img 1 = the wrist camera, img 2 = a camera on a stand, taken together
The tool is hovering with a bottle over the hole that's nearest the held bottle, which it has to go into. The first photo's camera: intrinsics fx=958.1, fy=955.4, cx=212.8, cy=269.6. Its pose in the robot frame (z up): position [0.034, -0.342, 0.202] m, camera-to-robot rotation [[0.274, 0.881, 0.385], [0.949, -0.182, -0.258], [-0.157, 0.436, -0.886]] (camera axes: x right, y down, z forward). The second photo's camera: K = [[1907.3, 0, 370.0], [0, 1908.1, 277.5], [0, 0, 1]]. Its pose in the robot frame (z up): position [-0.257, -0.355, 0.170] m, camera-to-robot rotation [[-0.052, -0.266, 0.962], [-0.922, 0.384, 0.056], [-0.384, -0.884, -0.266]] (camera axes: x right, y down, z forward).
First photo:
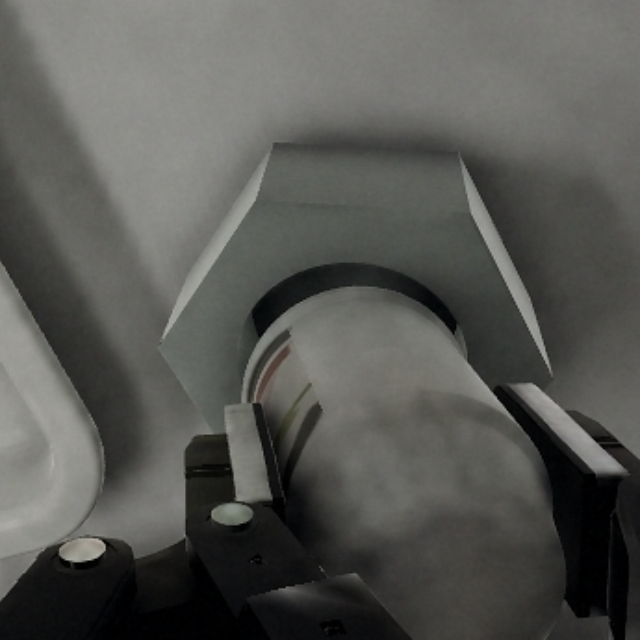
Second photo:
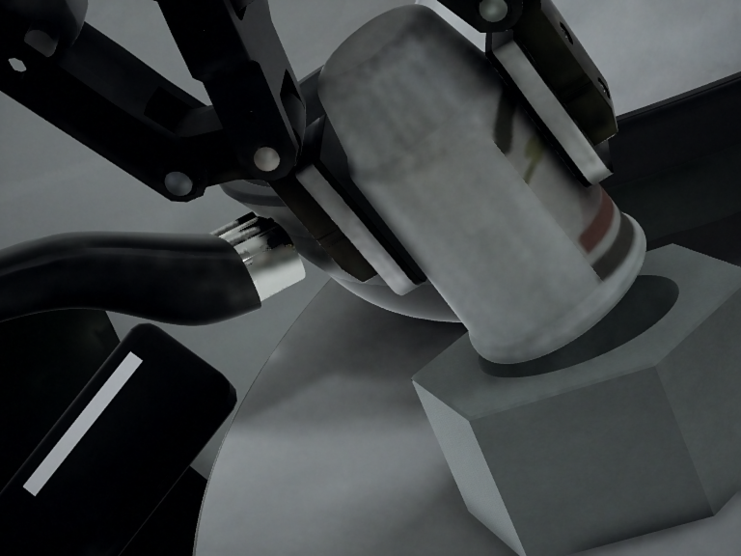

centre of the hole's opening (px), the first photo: (350, 365)
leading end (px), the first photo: (353, 393)
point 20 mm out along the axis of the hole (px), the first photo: (346, 422)
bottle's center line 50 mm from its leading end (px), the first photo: (418, 518)
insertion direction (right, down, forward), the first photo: [0.16, -0.44, 0.89]
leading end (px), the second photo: (561, 292)
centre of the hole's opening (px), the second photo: (577, 324)
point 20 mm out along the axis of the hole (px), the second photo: (543, 242)
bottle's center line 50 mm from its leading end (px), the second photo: (426, 119)
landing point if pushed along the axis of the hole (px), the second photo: (573, 323)
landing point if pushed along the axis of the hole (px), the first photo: (354, 373)

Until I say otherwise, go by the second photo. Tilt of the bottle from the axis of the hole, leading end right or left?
right

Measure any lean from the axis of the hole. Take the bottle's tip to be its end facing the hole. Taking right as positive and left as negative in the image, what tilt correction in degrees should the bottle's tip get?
-14°

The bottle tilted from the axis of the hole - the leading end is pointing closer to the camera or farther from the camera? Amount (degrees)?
farther, 10°

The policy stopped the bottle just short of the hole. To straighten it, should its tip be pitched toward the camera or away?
Its tip should be pitched toward the camera.

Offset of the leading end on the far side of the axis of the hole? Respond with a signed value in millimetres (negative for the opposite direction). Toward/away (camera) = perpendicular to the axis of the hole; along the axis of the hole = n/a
1.9

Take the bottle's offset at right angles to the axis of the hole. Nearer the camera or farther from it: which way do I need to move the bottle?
Nearer the camera.

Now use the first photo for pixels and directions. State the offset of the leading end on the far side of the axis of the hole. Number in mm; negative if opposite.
1.8
